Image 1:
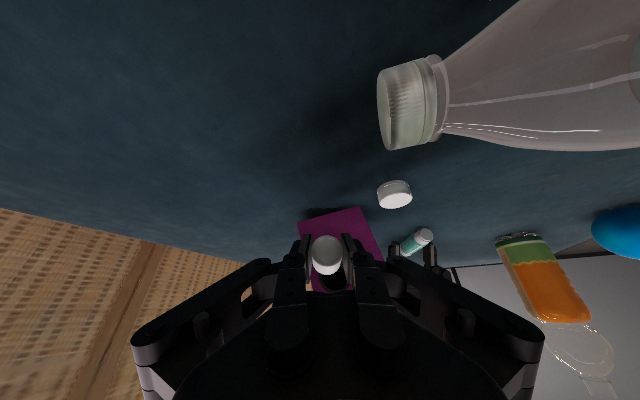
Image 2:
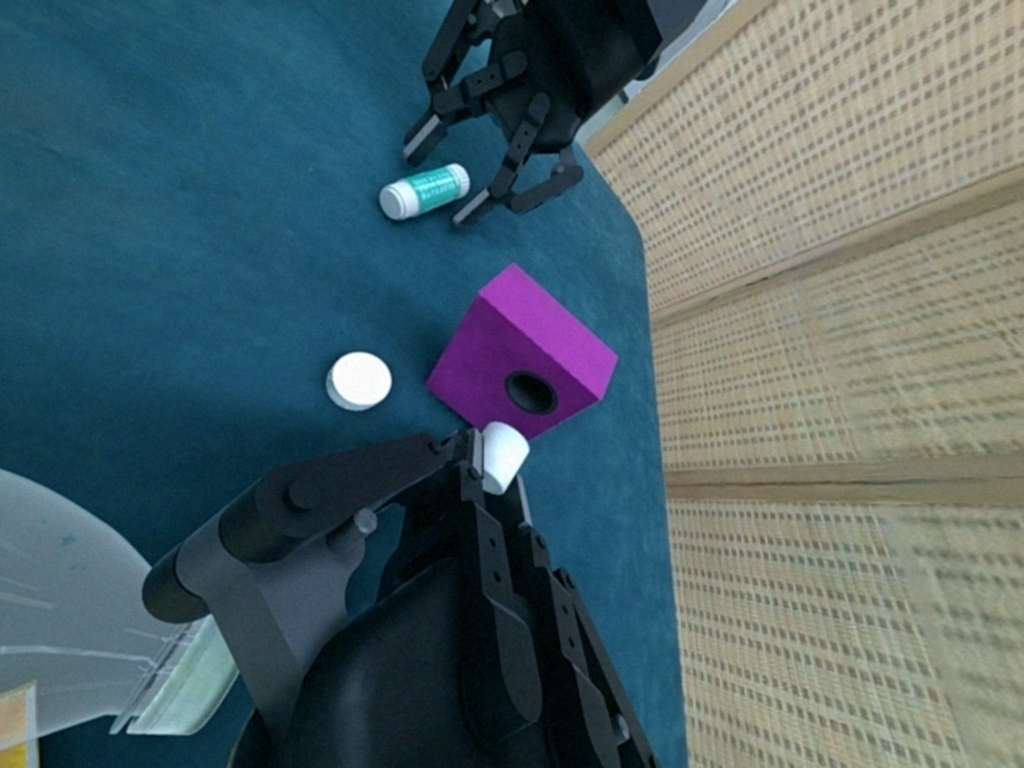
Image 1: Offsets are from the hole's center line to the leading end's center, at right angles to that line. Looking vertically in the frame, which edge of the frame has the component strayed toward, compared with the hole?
The top edge
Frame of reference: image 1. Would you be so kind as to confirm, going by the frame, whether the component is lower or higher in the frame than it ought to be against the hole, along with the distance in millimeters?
Higher, 9.5 mm
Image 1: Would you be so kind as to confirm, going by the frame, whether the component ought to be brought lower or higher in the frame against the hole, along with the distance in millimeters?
Lower, 9.5 mm
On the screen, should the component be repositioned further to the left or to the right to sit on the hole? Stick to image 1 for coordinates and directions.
It should be repositioned further to the right.
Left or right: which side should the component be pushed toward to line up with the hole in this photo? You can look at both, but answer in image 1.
right
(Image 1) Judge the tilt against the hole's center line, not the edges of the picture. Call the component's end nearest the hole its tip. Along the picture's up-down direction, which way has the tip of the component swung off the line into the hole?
Downward
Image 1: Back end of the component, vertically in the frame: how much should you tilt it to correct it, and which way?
5°, down
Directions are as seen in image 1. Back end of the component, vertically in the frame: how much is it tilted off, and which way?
5°, up
